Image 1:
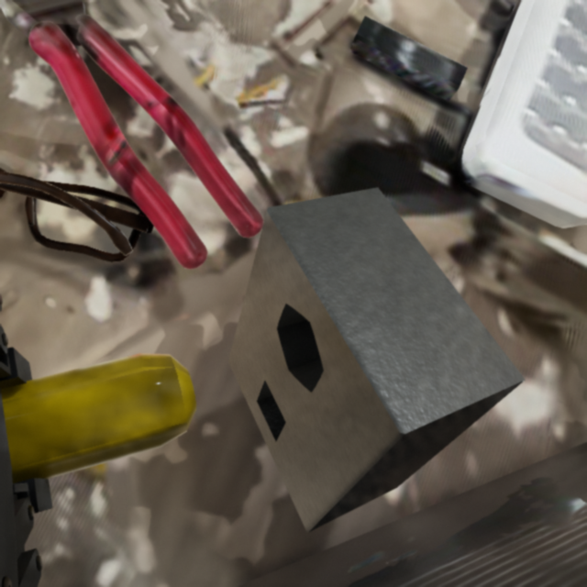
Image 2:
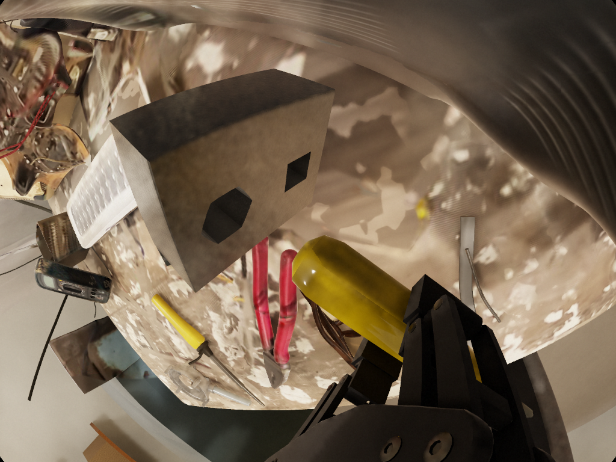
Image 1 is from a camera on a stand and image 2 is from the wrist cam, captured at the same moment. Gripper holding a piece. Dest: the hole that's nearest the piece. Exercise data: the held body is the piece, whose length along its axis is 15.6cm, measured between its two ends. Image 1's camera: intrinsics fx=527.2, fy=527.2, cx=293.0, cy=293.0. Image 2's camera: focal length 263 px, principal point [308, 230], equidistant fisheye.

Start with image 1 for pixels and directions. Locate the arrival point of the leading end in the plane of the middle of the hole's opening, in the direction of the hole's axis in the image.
[289, 357]
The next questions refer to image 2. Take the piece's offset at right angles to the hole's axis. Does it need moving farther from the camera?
No.
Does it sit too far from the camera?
Yes.
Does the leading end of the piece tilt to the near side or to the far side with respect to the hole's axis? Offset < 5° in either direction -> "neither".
near side
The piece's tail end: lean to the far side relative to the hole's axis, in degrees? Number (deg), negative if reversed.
8
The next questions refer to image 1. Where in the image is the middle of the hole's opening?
[298, 347]
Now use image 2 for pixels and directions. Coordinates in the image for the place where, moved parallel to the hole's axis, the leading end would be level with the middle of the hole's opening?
[243, 208]
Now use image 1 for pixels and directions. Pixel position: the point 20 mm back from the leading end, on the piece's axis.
[121, 407]
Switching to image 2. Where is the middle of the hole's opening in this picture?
[227, 216]
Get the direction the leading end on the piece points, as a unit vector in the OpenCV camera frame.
[-0.80, -0.57, 0.18]
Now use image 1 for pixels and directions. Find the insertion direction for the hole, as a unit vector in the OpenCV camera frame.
[0.87, -0.23, 0.43]
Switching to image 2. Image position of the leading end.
[301, 252]
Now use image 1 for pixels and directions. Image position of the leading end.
[192, 389]
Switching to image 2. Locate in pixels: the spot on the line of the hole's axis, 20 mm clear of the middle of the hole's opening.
[261, 243]
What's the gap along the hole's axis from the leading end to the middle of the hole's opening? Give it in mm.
32.6 mm
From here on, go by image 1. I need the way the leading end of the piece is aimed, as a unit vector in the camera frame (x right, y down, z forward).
[0.93, -0.19, 0.31]
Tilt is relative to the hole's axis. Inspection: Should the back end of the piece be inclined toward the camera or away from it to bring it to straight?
The back end should be inclined 7° toward the camera.
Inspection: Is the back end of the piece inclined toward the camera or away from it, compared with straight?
The back end is inclined 7° away from the camera.
